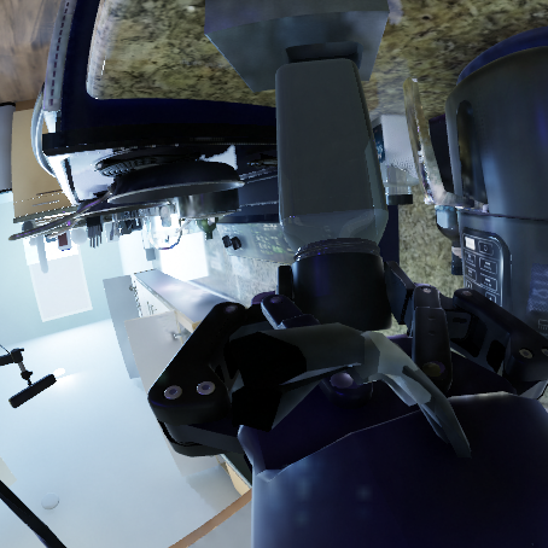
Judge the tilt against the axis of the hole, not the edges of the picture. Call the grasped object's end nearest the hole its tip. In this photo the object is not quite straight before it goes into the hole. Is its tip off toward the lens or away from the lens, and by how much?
Away from the lens, 24.0°

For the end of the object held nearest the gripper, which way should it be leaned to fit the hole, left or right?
left

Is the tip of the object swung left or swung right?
It's swung left.

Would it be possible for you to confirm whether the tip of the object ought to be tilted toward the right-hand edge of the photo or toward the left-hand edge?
It ought to be tilted toward the right-hand edge.

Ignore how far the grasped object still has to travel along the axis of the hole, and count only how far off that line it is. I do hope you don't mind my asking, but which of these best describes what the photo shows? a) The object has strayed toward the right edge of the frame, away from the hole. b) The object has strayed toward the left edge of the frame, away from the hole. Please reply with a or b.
b

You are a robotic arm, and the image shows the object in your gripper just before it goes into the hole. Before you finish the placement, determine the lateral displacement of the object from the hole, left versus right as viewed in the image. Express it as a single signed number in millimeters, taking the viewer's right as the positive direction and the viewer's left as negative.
-6.3 mm

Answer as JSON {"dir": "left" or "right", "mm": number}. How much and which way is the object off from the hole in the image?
{"dir": "left", "mm": 6.3}
